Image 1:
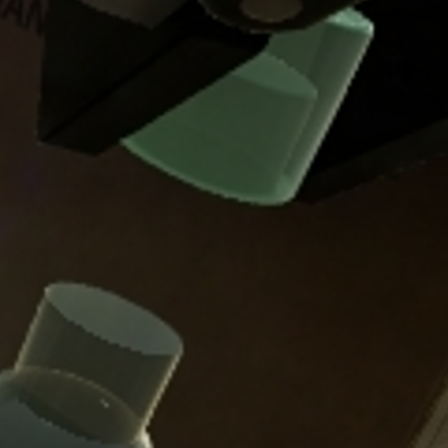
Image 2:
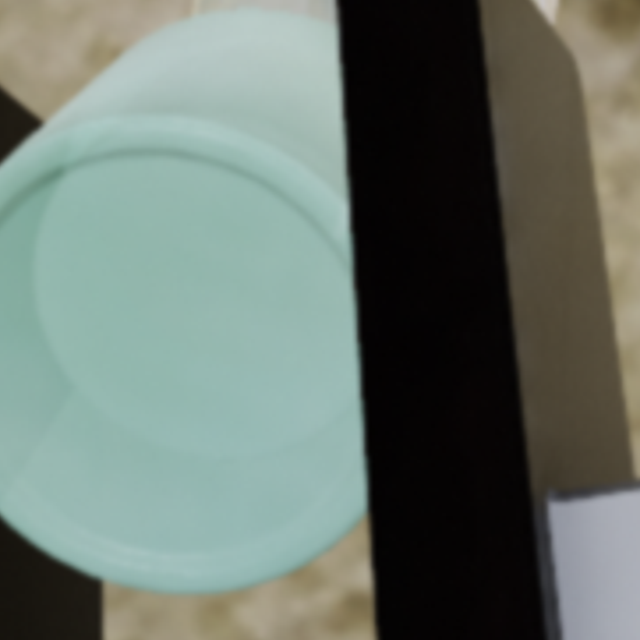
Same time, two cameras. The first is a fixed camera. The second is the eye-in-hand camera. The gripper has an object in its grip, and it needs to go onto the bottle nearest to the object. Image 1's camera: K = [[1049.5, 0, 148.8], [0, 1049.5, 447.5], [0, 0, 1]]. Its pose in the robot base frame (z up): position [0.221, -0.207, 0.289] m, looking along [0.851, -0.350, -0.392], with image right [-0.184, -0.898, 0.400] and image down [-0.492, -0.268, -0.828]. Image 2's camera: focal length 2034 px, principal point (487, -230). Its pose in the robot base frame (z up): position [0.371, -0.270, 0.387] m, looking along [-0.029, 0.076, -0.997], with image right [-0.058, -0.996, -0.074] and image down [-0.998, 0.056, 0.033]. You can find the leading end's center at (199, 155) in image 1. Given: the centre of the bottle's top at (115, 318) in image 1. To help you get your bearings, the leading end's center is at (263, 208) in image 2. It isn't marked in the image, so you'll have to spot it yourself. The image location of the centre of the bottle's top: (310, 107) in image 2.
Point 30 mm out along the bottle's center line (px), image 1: (215, 92)
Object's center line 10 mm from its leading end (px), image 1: (233, 73)
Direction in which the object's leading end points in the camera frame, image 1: [-0.36, 0.78, 0.51]
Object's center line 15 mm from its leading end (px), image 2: (193, 316)
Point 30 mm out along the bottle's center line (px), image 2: (221, 215)
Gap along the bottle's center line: 22.9 mm
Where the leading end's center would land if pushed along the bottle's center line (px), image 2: (324, 126)
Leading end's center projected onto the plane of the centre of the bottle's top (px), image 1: (123, 324)
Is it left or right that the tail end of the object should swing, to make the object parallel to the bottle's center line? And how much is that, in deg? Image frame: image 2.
3.4 deg right
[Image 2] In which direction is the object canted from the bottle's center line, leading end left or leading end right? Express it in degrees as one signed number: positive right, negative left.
3.4
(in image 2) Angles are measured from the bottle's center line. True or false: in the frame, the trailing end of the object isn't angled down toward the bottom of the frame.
False
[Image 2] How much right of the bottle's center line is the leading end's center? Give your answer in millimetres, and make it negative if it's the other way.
1.0
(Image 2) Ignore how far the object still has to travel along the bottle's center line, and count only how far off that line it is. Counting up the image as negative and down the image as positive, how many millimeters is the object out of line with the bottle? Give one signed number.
+1.4 mm
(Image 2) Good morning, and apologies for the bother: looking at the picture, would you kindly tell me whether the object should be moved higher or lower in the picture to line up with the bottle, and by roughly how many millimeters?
Higher, by 1.4 mm
